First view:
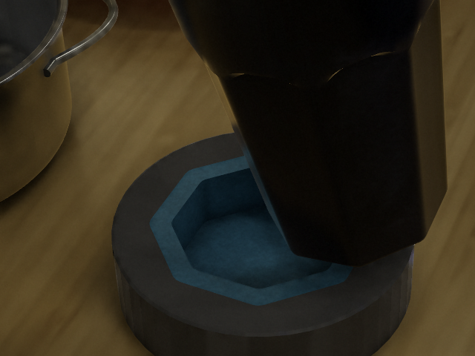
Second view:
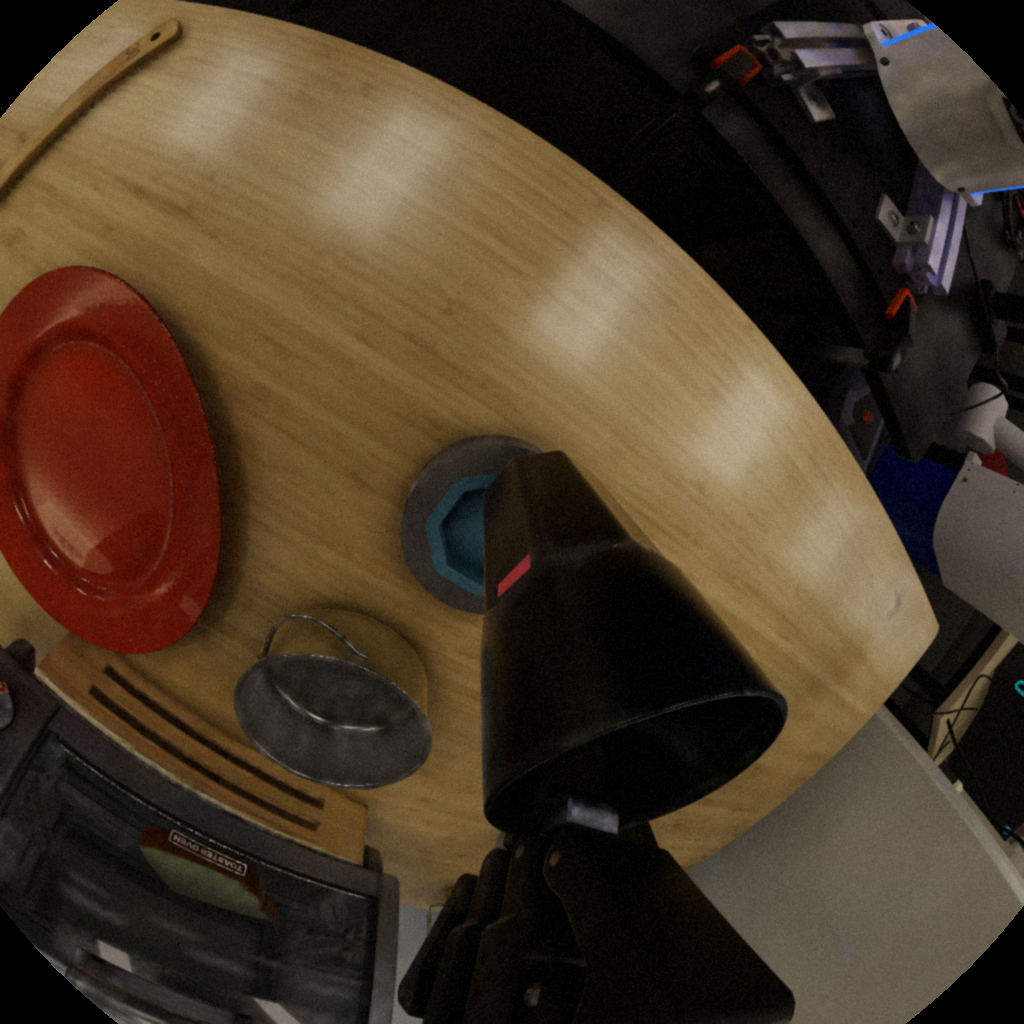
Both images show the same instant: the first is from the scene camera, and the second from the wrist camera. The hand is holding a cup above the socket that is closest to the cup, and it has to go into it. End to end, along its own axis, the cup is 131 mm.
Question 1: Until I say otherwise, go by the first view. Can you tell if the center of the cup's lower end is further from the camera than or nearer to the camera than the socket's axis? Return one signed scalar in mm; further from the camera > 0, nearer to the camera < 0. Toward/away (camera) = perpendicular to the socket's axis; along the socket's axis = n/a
-12

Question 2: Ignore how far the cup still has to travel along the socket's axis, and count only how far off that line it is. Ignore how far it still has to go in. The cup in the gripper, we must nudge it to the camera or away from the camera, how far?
Away from the camera, 12 mm.

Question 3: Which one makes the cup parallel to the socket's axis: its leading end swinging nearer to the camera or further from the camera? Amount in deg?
nearer, 4°

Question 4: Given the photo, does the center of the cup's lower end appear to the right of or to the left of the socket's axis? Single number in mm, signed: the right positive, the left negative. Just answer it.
29

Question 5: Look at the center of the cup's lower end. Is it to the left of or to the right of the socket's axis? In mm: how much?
right, 29 mm

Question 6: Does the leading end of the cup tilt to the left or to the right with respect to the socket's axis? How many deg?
right, 10°
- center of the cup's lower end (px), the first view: (357, 202)
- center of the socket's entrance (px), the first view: (262, 223)
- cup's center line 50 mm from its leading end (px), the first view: (329, 75)
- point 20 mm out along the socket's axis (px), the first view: (261, 175)
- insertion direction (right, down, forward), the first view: [0.04, 0.76, 0.65]
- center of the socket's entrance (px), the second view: (495, 537)
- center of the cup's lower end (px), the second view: (540, 502)
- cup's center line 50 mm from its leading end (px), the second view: (568, 574)
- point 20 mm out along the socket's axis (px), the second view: (499, 555)
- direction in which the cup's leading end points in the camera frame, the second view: [-0.15, -0.53, 0.84]
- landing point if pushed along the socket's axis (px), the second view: (533, 488)
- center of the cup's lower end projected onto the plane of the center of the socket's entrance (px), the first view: (356, 250)

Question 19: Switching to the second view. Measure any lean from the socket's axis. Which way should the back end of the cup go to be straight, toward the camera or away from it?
Toward the camera, by 11°.

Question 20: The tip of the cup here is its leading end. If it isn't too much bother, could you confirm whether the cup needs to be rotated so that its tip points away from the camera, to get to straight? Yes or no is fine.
Yes
